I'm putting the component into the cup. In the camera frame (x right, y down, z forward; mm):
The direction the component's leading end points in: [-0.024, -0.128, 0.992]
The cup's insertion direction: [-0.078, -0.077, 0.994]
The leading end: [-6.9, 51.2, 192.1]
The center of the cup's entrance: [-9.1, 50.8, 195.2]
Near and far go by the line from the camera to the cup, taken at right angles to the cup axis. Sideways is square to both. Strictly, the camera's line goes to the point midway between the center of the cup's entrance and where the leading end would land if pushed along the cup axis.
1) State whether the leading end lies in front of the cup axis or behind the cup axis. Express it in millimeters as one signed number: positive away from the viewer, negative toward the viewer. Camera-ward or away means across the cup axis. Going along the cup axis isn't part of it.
0
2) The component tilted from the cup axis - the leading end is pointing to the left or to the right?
Right
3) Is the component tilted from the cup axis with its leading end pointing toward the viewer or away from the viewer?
Toward
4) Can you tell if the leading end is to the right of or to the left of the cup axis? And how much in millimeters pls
Right, 2 mm
